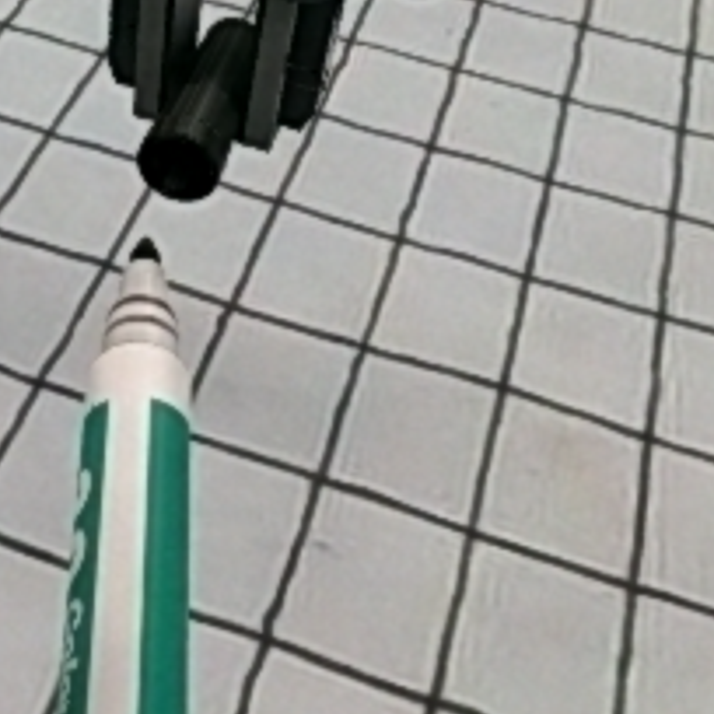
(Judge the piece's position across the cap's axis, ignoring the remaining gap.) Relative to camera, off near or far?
Near

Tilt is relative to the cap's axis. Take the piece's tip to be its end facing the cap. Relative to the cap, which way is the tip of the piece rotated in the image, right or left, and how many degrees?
Left, 16 degrees
